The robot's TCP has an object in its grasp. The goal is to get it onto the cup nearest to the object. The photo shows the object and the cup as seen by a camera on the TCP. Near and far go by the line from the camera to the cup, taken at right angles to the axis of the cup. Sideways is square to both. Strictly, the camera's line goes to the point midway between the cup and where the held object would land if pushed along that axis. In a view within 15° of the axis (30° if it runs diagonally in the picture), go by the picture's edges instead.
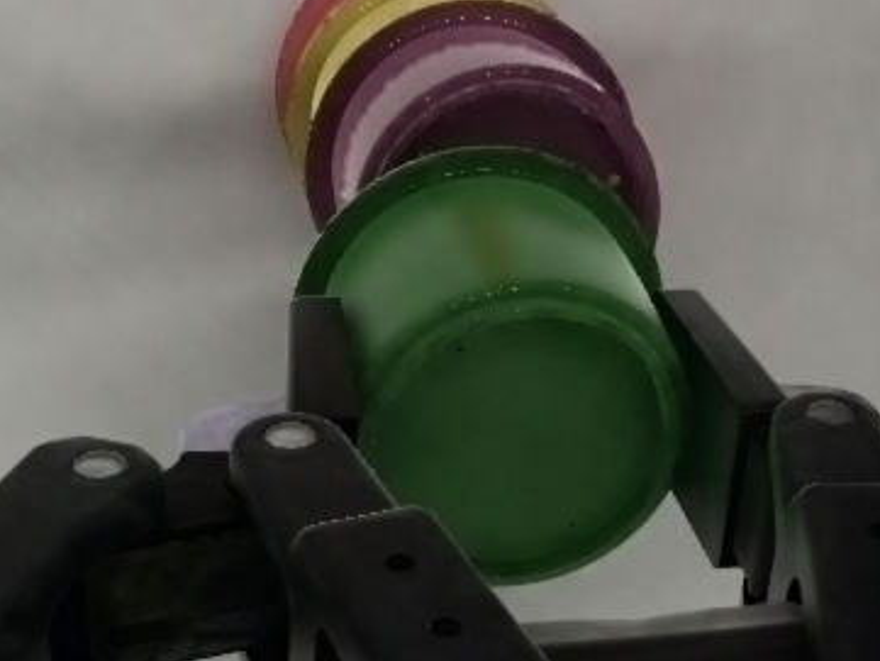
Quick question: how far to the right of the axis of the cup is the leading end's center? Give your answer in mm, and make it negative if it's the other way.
-11.2

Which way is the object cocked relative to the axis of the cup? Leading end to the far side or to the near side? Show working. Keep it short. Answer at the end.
If it were straight, the object would be seen about 22° from end-on
It's seen about 27° from end-on
Its back end leans 27 - 22 = 5° to the far side, so its leading end points to the near side
Answer: Near side

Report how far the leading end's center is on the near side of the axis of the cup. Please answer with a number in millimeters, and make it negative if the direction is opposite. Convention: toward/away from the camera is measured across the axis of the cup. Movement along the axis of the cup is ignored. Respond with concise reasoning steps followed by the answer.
Leading end at [477, 323], cup at [512, 226]
Gap along the axis ≈ 5.7 mm
Pushed straight on, it lands at [472, 310]
Its miss has a component of 54.5 px to the far side
Scale that way ≈ 6.31 px/mm
Offset = 54.5 / 6.31 = 8.6 mm
Answer: -8.6

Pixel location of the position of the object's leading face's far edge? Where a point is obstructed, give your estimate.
[553, 461]

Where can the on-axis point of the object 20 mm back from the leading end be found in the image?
[500, 388]

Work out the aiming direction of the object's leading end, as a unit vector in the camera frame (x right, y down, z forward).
[0.00, -0.29, 0.96]

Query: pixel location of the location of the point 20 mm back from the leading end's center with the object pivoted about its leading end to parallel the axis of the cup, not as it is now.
[500, 376]
